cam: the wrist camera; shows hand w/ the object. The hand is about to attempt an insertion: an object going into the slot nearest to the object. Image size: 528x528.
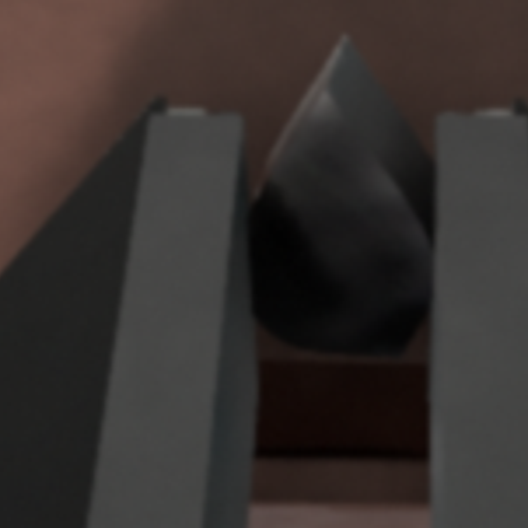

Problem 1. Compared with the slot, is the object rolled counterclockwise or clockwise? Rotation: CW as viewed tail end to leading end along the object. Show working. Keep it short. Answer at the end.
Across its leading end, its midline runs from [273, 315] to [409, 339]
Matched to the slot, that would run from [271, 326] to [411, 329]
So it's rolled about 12° clockwise
Answer: clockwise
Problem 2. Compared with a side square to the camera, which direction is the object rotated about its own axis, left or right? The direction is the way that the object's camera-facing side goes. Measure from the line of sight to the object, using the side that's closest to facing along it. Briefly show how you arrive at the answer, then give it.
Across its leading end, its midline runs from [273, 315] to [409, 339]
Square to the camera, that would run from [271, 326] to [411, 329]
So it's rolled about 12° left
Answer: left
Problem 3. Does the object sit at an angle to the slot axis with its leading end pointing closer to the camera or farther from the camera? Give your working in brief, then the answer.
If it were straight, the object would be seen about 29° from end-on
It's seen about 42° from end-on
Its tail end leans 42 - 29 = 13° farther from the camera, so its leading end points closer to the camera
Answer: closer
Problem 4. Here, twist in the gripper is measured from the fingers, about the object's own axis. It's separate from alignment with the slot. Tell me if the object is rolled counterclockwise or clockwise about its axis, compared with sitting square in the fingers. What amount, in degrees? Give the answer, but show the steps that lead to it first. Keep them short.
Across its leading end, its midline runs from [273, 315] to [409, 339]
Square in the fingers, that would run from [271, 326] to [411, 329]
So it's rolled about 11° clockwise
Answer: clockwise, 11°
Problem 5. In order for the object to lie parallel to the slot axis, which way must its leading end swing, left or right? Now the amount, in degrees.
0°
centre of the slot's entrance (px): [334, 409]
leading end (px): [341, 327]
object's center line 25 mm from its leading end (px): [346, 64]
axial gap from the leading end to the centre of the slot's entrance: 12.0 mm
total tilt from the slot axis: 12°
